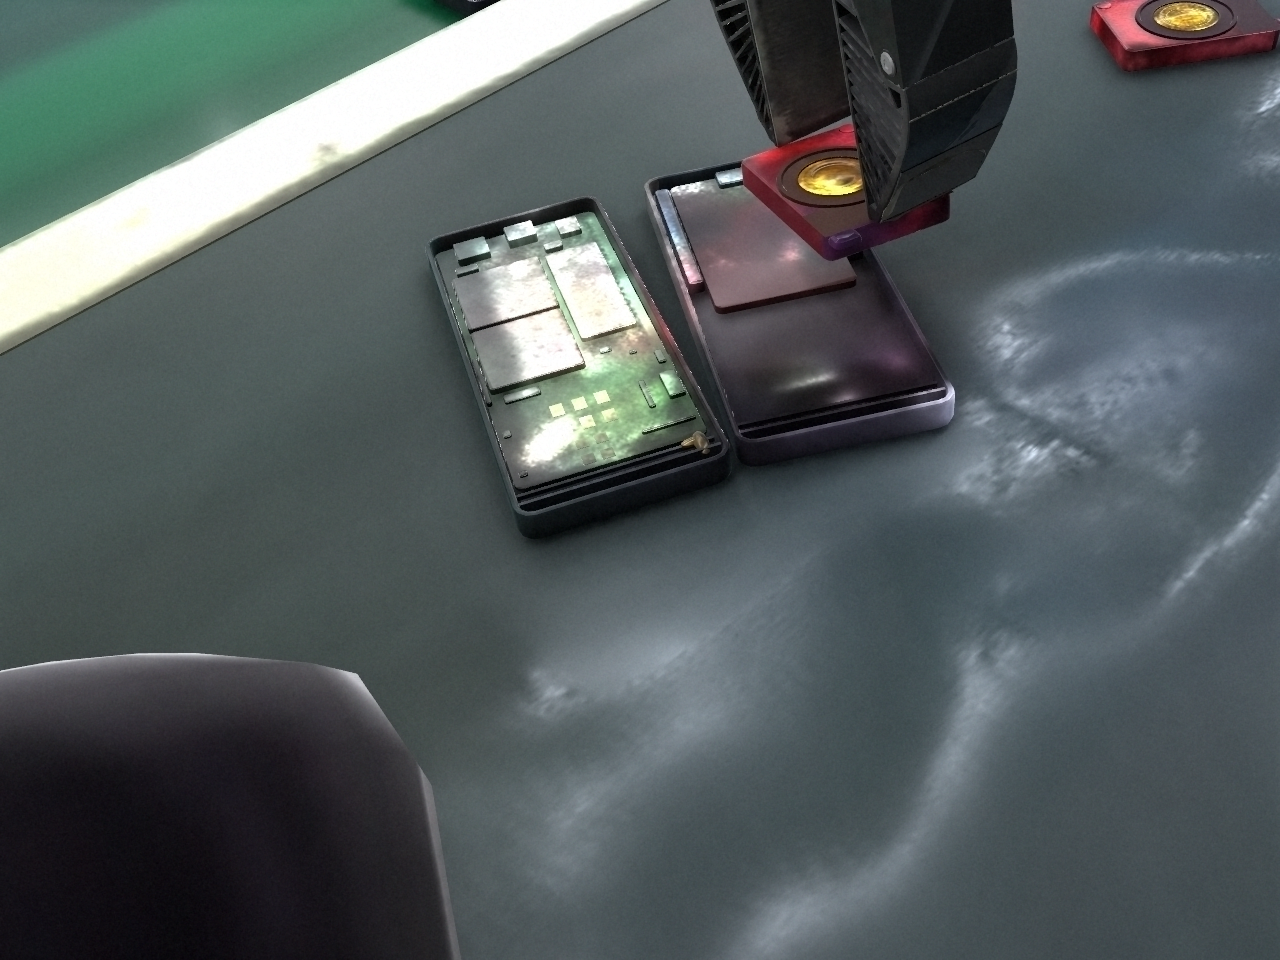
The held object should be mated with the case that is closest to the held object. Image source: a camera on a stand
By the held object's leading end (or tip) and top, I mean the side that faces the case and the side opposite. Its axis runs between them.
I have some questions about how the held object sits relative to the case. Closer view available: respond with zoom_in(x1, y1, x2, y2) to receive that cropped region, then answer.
zoom_in(450, 0, 1230, 780)
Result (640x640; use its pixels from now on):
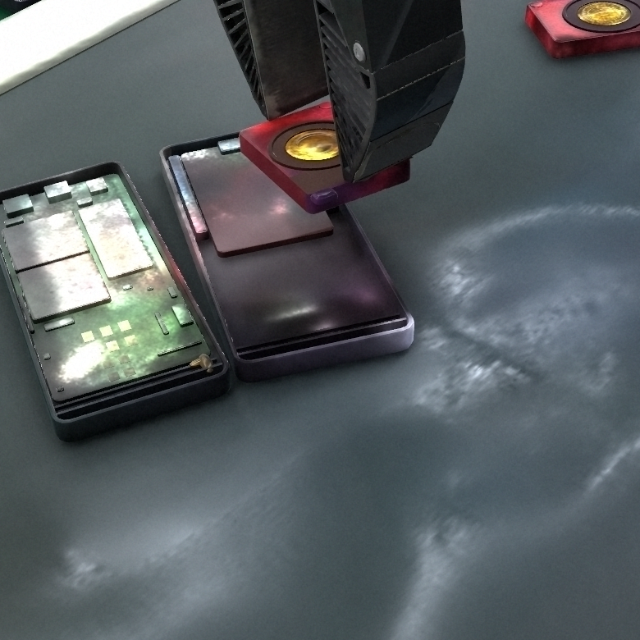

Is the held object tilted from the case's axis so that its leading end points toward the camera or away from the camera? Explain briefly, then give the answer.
If it were straight, the held object would be seen about 56° from end-on
It's seen about 61° from end-on
Its top leans 61 - 56 = 5° away from the camera, so its leading end points toward the camera
Answer: toward

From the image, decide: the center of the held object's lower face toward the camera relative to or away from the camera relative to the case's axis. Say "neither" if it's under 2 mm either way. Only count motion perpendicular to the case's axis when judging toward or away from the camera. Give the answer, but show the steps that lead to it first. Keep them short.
Leading end at (322, 165), case at (272, 226)
Gap along the axis ≈ 16.2 mm
Pushed straight on, it lands at (322, 210)
Its miss has a component of 14.6 px away from the camera
Scale that way ≈ 1.97 px/mm
Offset = 14.6 / 1.97 = 7.4 mm
Answer: away

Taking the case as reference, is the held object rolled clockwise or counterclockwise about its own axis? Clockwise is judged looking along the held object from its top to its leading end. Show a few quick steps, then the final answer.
Across its leading end, its midline runs from (272, 182) to (370, 148)
Matched to the case, that would run from (268, 177) to (375, 152)
So it's rolled about 12° counterclockwise
Answer: counterclockwise

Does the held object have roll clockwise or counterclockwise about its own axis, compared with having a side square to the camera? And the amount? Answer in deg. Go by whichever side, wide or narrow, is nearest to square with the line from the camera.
counterclockwise, 27 degrees

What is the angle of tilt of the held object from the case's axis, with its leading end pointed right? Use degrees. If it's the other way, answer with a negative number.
3

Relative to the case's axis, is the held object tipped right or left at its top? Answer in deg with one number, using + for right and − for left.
-3
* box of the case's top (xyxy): [155, 117, 420, 367]
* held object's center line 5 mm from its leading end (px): (321, 150)
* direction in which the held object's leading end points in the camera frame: [0.15, 0.75, 0.64]
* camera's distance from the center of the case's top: 33.4 cm
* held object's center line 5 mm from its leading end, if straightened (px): (322, 150)
